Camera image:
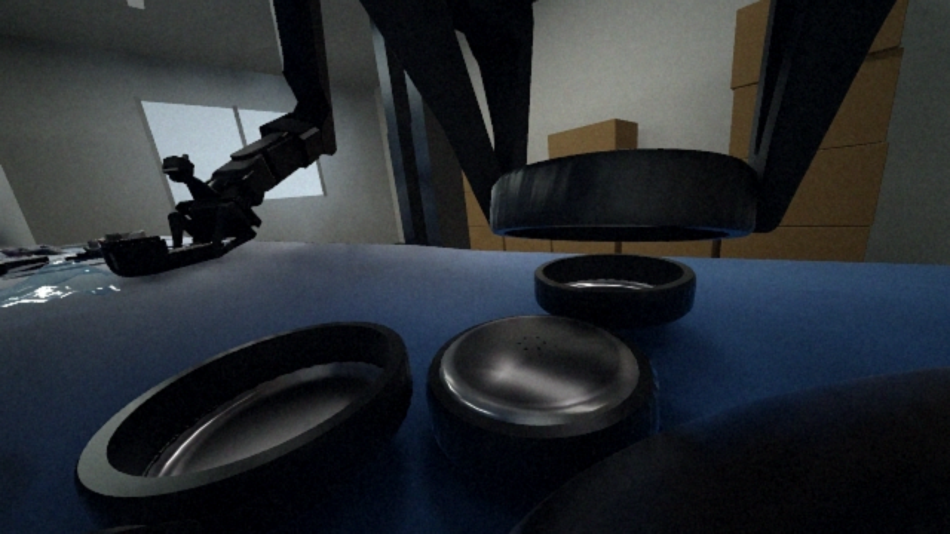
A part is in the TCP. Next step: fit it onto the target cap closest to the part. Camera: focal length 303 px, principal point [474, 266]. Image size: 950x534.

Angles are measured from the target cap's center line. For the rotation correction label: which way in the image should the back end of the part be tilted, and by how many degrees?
Left, 5°
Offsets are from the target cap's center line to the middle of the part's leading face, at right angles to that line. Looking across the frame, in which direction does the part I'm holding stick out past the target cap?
To the right.
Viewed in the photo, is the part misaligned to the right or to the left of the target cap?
Right
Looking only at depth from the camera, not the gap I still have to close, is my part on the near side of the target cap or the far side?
It's on the far side.
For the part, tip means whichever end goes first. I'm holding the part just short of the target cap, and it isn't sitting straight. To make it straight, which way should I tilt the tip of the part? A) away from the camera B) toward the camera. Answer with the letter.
A
